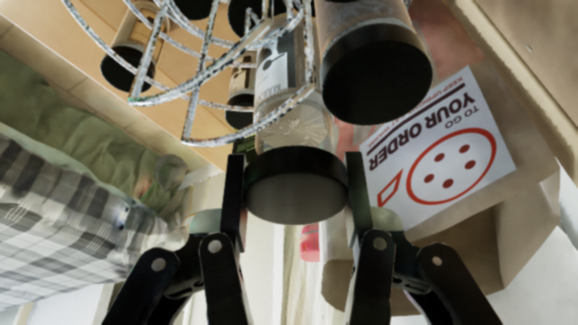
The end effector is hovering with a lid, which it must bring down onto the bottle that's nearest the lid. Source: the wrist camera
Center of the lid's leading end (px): (295, 177)
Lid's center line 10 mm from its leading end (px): (295, 197)
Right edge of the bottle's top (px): (329, 128)
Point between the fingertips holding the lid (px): (294, 162)
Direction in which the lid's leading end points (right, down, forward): [-0.01, -0.80, 0.60]
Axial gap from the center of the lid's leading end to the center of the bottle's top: 36.7 mm
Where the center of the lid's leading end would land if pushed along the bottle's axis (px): (293, 116)
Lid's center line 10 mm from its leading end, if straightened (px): (295, 197)
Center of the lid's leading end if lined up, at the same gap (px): (295, 189)
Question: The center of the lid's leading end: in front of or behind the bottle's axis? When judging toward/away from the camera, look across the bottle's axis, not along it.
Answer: In front
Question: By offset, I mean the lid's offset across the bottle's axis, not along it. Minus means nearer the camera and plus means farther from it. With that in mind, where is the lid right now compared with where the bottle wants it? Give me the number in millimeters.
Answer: -9.7 mm
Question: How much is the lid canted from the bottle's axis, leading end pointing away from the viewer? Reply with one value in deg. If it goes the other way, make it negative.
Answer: 0
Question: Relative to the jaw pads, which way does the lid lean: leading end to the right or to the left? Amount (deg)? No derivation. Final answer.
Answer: 0°
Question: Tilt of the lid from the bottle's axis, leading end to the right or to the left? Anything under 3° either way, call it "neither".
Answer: neither
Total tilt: 1°
